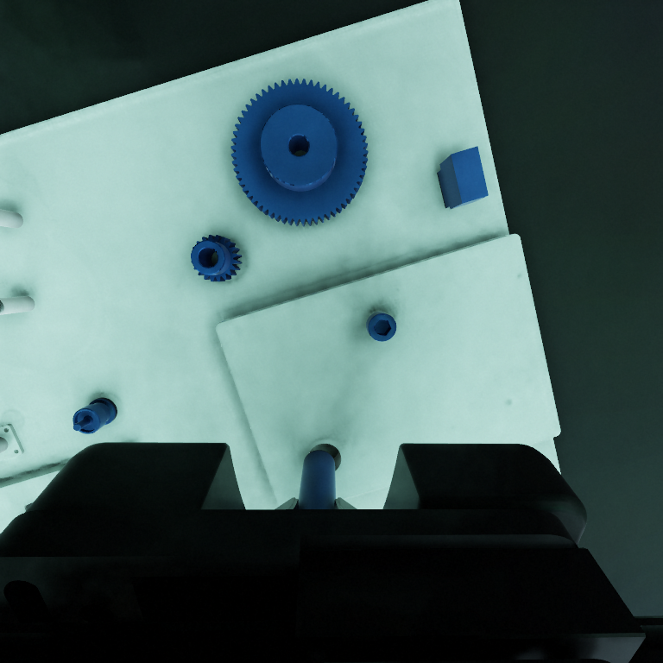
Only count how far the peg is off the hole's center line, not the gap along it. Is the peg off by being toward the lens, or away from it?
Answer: Away from the lens, 1.8 mm.

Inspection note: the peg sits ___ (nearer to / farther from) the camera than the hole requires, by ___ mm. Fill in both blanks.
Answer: Farther from, 1.8 mm

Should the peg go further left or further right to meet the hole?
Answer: right

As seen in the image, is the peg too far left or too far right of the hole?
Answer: Too far left
